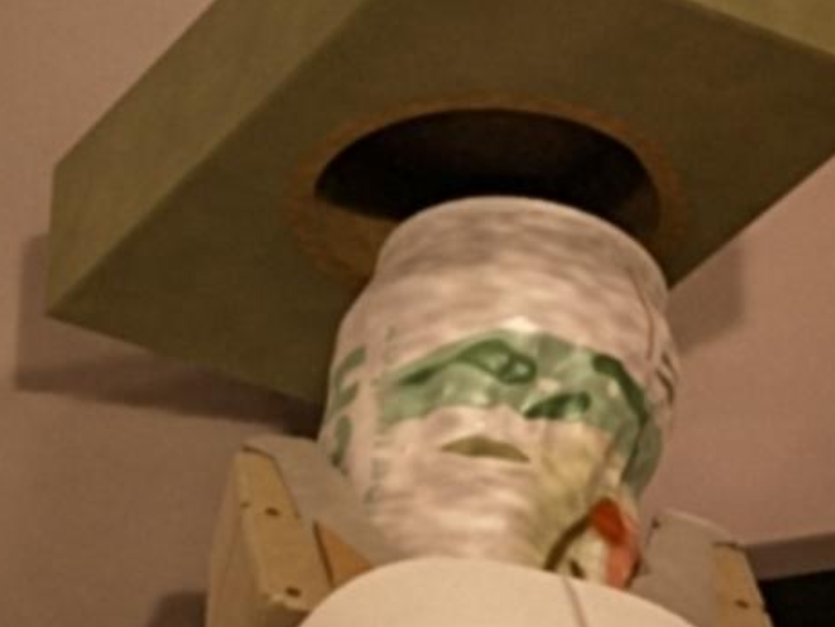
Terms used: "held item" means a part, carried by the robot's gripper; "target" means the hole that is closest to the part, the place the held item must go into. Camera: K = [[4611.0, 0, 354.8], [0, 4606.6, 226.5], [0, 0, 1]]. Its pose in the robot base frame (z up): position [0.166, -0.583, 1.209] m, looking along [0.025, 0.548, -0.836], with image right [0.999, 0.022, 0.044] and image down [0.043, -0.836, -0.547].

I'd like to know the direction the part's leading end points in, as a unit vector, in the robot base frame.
[0.12, 0.99, -0.04]

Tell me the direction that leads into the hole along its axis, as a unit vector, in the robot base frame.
[0.00, 1.00, 0.00]

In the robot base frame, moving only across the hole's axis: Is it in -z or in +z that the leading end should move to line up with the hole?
+z

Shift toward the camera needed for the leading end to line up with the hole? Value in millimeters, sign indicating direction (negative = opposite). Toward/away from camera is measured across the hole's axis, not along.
9.1

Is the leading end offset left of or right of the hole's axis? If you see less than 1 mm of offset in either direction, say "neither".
Right

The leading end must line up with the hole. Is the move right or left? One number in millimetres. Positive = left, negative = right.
6.5

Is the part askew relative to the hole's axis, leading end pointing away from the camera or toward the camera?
Away

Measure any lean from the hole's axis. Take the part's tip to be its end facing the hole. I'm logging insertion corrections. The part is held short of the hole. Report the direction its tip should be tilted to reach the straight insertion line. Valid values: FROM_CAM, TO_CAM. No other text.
TO_CAM

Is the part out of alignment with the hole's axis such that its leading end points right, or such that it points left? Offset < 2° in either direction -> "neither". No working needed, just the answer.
Right

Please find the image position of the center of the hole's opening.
(487, 208)

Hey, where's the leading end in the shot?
(522, 282)

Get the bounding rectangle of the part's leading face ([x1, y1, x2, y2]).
[378, 194, 666, 366]

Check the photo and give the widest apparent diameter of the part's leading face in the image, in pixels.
292 px

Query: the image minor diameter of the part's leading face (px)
167 px

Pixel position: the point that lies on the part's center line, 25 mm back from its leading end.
(505, 392)

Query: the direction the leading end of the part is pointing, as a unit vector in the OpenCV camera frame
[0.14, -0.80, 0.58]

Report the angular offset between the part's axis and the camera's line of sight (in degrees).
55°

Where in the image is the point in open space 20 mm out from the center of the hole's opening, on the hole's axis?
(487, 298)

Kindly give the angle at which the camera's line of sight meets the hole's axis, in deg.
56°

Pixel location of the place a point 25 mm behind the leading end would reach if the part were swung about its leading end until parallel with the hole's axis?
(521, 396)

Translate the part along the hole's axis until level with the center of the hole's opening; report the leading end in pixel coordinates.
(522, 235)
